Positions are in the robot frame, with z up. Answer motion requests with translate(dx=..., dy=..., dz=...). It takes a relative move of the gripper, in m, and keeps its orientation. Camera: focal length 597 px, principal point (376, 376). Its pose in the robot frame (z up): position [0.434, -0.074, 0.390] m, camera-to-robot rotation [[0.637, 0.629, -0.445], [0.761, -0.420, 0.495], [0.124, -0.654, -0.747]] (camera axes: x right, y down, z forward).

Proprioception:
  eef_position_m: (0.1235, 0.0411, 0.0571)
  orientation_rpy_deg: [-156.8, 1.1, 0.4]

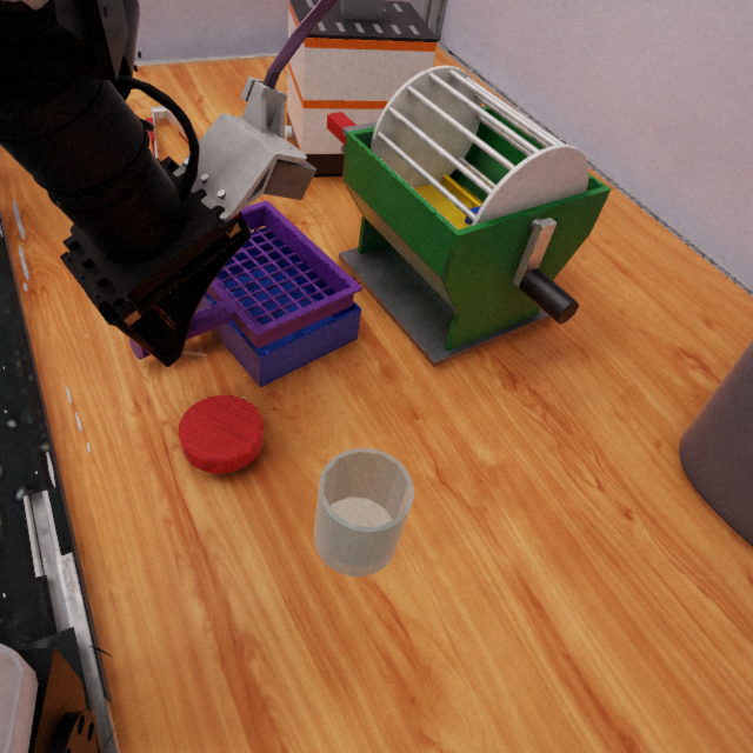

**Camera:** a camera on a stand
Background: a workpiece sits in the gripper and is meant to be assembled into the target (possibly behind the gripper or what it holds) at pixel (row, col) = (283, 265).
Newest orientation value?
[-156.8, 1.1, 0.4]
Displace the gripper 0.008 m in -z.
translate(dx=0.0000, dy=0.0000, dz=-0.0080)
